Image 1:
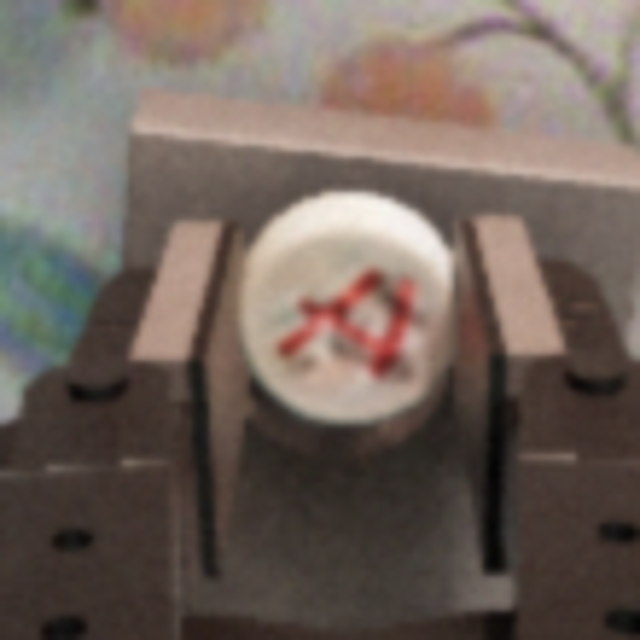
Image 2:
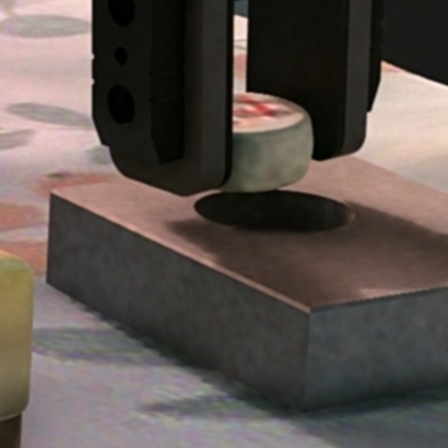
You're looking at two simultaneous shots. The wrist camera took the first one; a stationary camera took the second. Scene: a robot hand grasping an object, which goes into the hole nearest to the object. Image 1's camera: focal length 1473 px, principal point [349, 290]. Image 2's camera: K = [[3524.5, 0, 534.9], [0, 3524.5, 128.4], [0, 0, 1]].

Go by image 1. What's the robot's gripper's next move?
Tilt the object's rear end 3.3° right, pivoting on its leading end. Move the object 0.0020 m left and 0.0105 m to the far side. Then guide it straight in.
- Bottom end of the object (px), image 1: [349, 290]
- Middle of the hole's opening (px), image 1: [340, 361]
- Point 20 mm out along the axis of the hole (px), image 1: [349, 444]
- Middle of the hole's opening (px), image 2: [274, 210]
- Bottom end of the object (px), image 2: [235, 171]
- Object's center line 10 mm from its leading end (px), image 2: [237, 112]
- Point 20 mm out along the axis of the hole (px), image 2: [282, 89]
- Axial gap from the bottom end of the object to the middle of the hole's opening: 0.0039 m
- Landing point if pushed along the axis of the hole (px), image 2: [233, 194]
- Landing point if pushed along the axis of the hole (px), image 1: [347, 277]
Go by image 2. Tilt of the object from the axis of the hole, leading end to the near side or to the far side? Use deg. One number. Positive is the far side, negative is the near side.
+3.3
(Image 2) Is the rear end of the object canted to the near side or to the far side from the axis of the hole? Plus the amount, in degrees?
Near side, 3.3°
